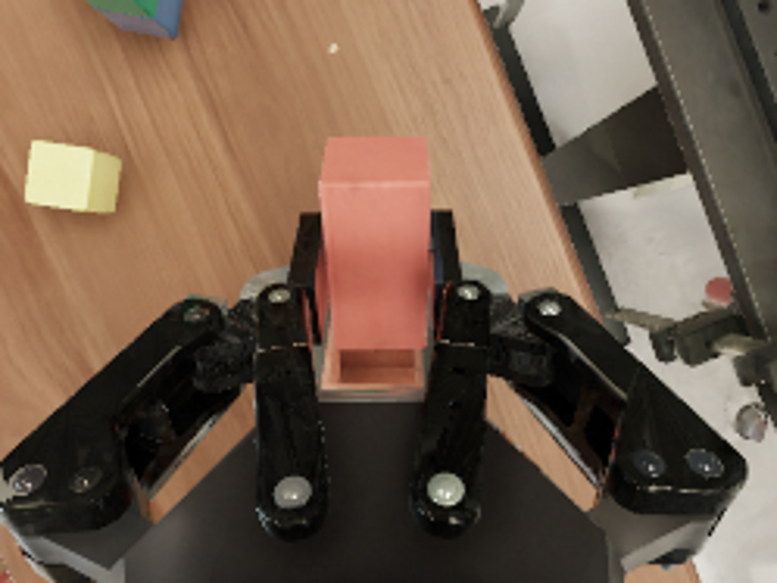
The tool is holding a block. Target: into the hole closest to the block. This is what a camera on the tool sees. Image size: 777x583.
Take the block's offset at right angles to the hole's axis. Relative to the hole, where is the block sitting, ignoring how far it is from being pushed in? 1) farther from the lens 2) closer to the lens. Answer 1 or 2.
2
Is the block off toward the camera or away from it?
toward
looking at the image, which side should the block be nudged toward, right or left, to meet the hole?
left
